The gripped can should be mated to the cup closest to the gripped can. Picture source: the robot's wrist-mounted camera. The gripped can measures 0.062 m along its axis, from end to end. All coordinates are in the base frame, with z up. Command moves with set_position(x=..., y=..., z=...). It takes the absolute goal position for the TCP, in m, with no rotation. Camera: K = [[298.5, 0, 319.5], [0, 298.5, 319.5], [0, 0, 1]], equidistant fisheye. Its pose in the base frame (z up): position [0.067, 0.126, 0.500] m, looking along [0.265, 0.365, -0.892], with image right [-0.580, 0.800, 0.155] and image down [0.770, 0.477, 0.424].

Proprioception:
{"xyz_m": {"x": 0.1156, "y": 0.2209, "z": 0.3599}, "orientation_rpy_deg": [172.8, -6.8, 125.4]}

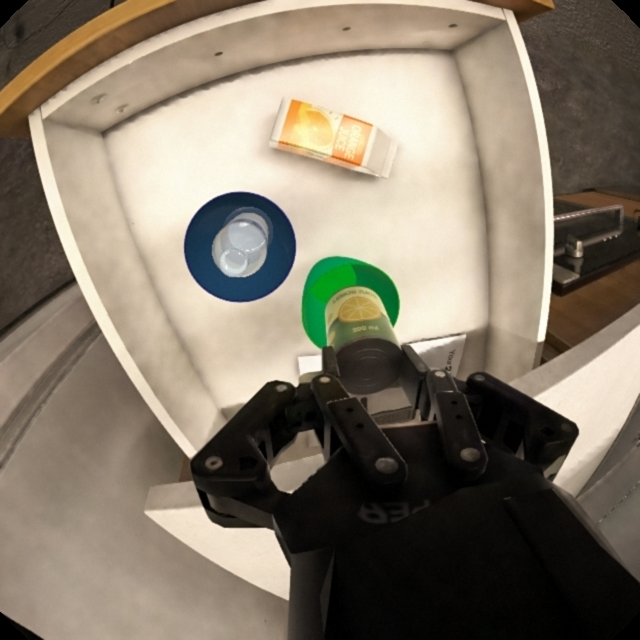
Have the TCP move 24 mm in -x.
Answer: set_position(x=0.0916, y=0.2209, z=0.3599)
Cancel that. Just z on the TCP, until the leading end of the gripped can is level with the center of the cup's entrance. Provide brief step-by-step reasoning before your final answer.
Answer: Now at {"x": 0.1156, "y": 0.2209, "z": 0.3599}
Move by {"x": 0.0000, "y": 0.0000, "z": -0.0089}
x: 0.1156 + 0.0000 = 0.1156
y: 0.2209 + 0.0000 = 0.2209
z: 0.3599 - 0.0089 = 0.3510
Answer: set_position(x=0.1156, y=0.2209, z=0.3510)
